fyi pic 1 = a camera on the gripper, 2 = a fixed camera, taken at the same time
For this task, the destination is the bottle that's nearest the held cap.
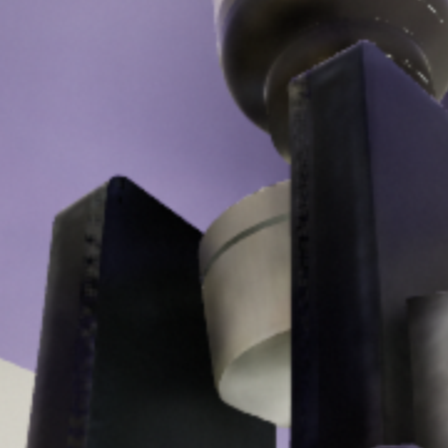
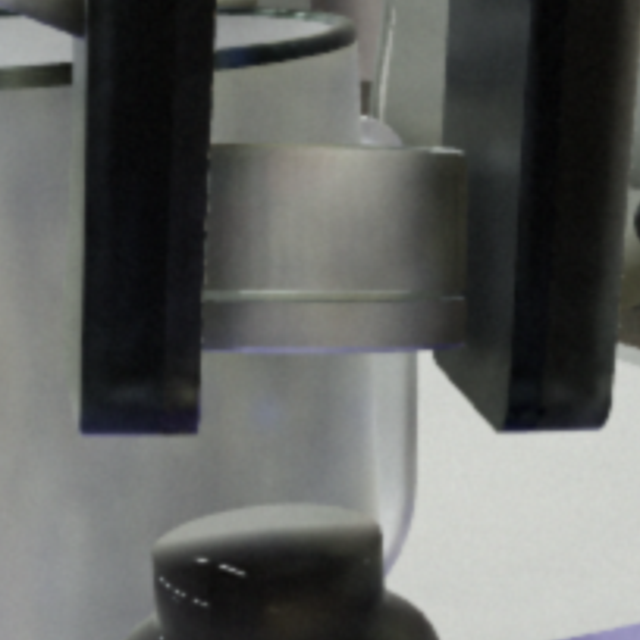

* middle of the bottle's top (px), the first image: (353, 121)
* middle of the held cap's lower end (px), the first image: (321, 240)
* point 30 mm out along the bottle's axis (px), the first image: (399, 376)
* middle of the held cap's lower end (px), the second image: (317, 344)
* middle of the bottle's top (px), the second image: (268, 540)
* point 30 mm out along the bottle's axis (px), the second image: (243, 121)
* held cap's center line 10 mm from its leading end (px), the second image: (318, 199)
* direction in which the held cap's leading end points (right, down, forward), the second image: [-0.01, 1.00, -0.02]
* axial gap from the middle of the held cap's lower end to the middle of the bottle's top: 14.5 mm
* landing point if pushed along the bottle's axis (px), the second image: (327, 545)
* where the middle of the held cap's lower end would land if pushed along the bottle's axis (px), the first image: (304, 126)
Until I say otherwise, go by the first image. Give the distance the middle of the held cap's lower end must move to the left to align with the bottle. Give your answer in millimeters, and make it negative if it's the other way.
-4.6
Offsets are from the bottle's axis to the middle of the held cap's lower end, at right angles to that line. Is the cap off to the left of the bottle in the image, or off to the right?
It's off to the left.
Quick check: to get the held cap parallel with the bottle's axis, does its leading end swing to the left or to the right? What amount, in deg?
0.7 degrees right
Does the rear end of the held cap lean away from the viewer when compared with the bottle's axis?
yes
